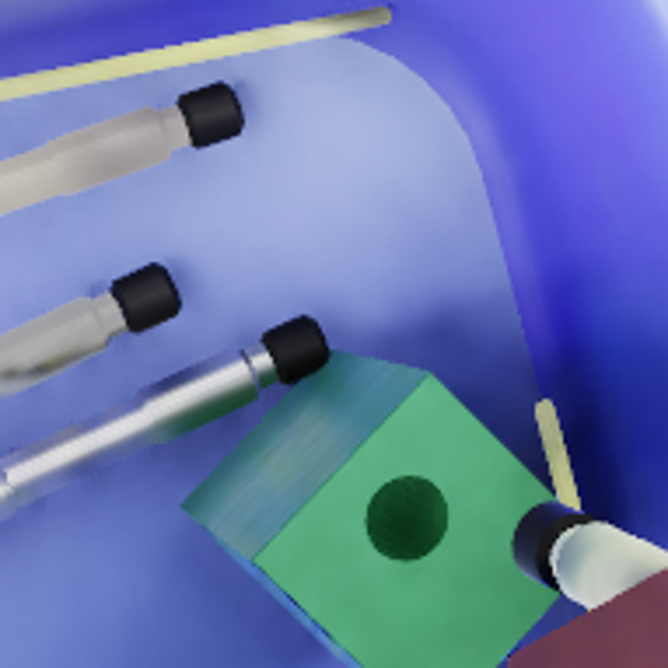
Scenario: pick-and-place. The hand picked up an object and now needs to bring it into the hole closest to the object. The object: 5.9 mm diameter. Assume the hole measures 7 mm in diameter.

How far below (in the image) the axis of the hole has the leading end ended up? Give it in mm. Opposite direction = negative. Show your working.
Leading end at (543, 538), hole at (407, 518)
Gap along the axis ≈ 25.5 mm
Pushed straight in, it lands at (461, 504)
Its miss has a component of 12.1 px up in the image
Scale that way ≈ 12.16 px/mm
Offset = 12.1 / 12.16 = 1.0 mm
Final answer: -1.0

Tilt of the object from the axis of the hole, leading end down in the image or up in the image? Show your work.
Leading end at (543, 538)
10 mm back along its center line: (604, 568)
If it were straight, that would be at (581, 555)
The difference has a component of 15.6 px down in the image
At about 14.41 px/mm, that's 15.6 / 14.41 = 1.1 mm
Its rear end leans asin(1.1 / 10) = 6° that way, so its leading end points up in the image
Final answer: up

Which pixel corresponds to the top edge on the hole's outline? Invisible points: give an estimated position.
(408, 475)

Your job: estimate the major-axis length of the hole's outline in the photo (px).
88

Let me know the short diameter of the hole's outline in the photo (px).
81

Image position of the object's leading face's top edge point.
(546, 499)

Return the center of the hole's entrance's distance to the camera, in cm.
21.0 cm
